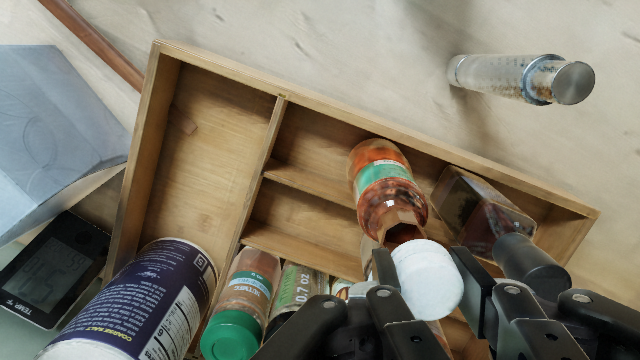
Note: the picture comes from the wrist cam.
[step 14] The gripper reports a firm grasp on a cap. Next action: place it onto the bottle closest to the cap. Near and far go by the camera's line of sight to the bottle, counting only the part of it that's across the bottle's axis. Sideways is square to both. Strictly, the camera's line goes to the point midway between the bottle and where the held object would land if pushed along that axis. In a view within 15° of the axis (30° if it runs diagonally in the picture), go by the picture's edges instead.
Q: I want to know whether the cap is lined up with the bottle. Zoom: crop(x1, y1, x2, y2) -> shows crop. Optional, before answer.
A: crop(380, 170, 530, 320)
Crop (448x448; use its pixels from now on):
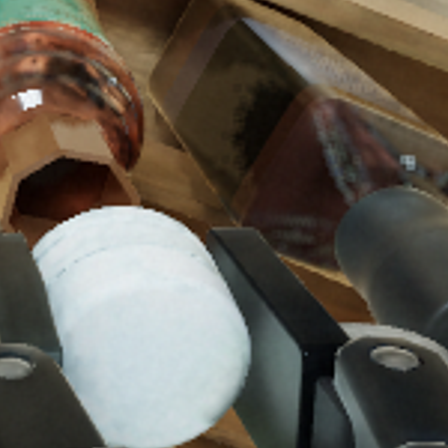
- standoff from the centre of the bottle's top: 27.2 mm
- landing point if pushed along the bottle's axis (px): (80, 208)
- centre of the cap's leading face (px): (115, 293)
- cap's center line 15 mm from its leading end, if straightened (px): (139, 351)
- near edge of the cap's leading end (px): (82, 210)
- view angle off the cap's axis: 33.0°
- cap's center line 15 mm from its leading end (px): (139, 350)
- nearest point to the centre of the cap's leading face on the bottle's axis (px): (102, 296)
